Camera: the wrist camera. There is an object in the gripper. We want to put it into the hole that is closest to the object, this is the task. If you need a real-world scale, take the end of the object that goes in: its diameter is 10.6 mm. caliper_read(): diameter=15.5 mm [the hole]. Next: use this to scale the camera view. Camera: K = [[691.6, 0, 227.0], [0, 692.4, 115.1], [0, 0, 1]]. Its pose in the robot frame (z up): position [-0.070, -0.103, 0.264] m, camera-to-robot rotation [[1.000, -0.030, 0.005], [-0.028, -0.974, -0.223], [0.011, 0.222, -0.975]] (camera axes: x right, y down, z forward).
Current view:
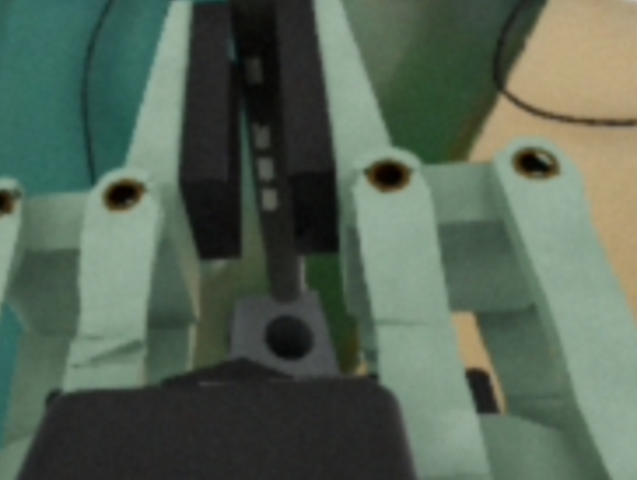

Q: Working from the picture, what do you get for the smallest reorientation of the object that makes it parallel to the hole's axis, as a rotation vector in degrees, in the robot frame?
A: [8, 5, -10]

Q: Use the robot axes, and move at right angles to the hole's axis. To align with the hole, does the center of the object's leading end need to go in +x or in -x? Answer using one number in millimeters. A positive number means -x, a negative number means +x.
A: -3

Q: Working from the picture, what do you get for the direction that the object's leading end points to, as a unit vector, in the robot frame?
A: [0.11, -0.93, -0.35]

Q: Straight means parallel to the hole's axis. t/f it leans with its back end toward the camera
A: false

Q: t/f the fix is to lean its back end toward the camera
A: true

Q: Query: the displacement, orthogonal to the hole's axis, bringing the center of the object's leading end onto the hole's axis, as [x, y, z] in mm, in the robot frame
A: [3.5, -0.3, 0.0]

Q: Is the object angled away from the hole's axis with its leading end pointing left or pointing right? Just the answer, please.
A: Right

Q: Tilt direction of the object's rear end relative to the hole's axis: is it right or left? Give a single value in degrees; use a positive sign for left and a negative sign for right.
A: 13

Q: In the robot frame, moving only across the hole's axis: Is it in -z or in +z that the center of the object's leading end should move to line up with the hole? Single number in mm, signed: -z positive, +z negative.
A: 0
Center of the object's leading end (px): x=287, y=291
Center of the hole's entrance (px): x=289, y=337
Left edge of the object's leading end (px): x=268, y=289
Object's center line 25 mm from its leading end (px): x=279, y=226
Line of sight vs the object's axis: 42°
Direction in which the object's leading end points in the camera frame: [0.13, 0.83, 0.55]
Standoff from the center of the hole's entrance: 23 mm
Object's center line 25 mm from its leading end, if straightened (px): x=299, y=235
